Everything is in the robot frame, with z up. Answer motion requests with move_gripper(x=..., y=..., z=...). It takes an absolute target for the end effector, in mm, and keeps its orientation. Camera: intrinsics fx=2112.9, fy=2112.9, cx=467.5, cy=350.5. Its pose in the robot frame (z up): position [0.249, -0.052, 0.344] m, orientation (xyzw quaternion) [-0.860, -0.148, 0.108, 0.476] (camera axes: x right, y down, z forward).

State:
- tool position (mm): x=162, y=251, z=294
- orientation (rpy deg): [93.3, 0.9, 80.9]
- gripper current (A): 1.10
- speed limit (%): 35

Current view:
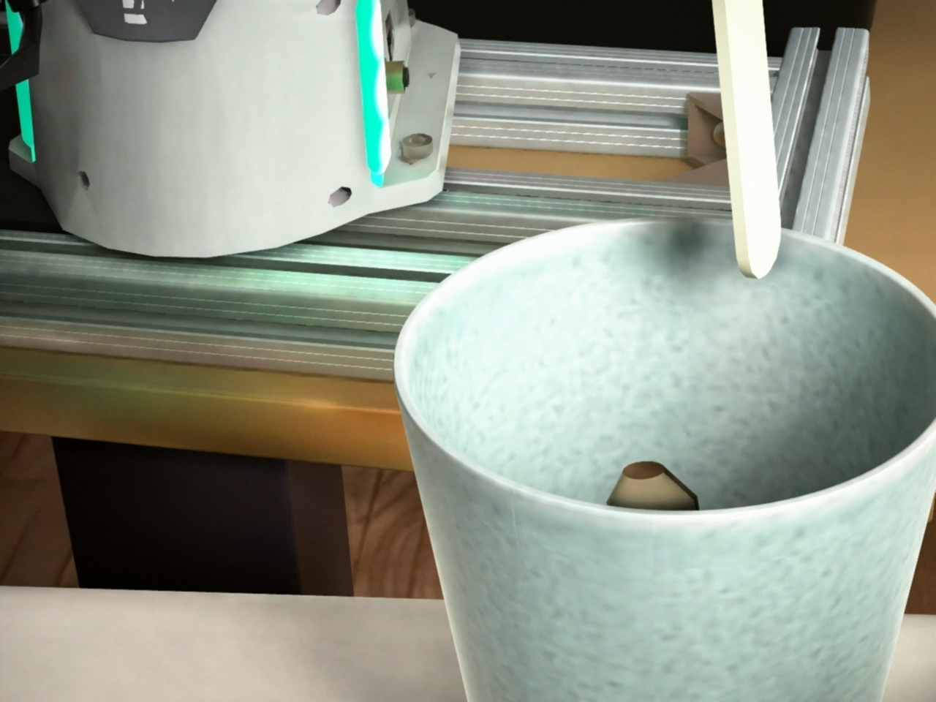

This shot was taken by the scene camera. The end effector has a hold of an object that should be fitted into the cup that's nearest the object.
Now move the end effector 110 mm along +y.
move_gripper(x=162, y=361, z=294)
